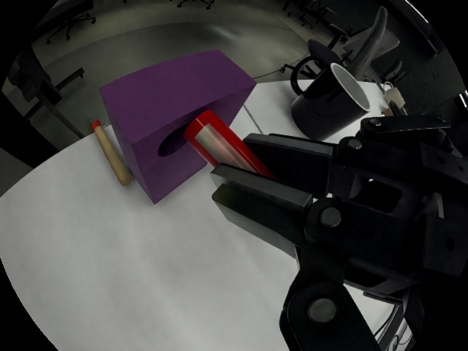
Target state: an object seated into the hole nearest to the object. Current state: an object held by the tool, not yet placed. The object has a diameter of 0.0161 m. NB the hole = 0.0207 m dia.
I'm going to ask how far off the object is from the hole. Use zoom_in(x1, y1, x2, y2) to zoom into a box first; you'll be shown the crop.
zoom_in(120, 70, 280, 230)
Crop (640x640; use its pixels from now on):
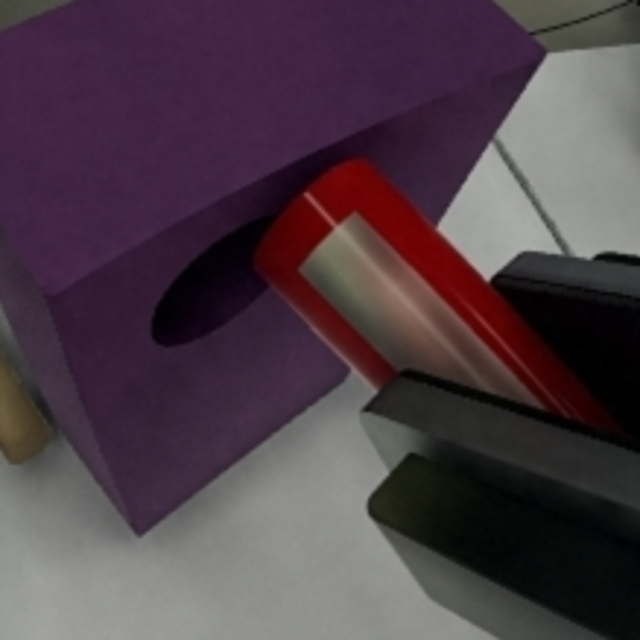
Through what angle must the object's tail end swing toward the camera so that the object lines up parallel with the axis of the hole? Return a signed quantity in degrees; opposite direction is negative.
6
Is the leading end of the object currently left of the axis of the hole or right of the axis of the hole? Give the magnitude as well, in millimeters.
Right, 11 mm
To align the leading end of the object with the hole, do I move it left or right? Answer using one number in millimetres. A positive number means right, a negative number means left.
-11
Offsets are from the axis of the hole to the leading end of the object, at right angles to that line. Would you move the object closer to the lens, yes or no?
No
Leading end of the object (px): (310, 213)
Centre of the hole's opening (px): (228, 282)
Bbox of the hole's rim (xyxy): [151, 213, 303, 346]
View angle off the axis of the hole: 68°
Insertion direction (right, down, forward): [-0.65, -0.76, 0.01]
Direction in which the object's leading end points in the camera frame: [-0.70, -0.71, -0.09]
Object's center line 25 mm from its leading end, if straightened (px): (468, 394)
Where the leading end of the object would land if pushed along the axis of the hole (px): (302, 204)
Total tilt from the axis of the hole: 7°
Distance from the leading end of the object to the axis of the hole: 12 mm
